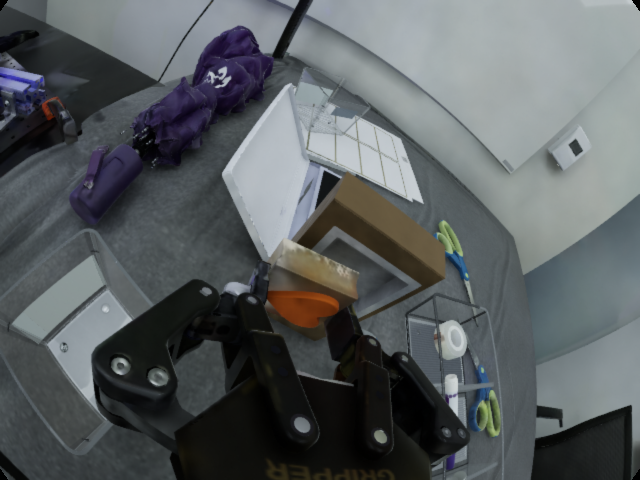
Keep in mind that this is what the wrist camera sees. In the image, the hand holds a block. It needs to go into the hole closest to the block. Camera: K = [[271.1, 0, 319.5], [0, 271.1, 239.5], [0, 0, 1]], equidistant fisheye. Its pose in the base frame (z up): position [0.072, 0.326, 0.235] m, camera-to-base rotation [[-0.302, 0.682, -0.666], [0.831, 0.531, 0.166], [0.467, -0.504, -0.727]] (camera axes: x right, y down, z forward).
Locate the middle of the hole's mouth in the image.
(348, 281)
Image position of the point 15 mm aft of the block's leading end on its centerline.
(298, 297)
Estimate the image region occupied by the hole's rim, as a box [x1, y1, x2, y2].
[295, 236, 409, 313]
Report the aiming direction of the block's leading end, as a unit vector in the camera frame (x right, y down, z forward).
[0.13, -0.72, 0.68]
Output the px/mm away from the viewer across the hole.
0.9
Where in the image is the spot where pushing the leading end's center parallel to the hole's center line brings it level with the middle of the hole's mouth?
(307, 266)
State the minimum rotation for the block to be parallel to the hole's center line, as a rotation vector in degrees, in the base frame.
[0, 4, -9]
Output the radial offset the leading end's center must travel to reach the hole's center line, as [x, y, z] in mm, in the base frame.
[0.0, 25.7, 8.5]
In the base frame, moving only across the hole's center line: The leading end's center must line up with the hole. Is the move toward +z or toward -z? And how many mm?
+z, 8.5 mm
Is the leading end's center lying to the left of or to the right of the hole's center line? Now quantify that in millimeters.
Left, 27.1 mm
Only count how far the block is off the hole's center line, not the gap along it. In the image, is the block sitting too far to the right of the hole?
No
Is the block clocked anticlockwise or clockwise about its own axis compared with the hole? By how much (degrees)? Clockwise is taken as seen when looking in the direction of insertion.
0 deg
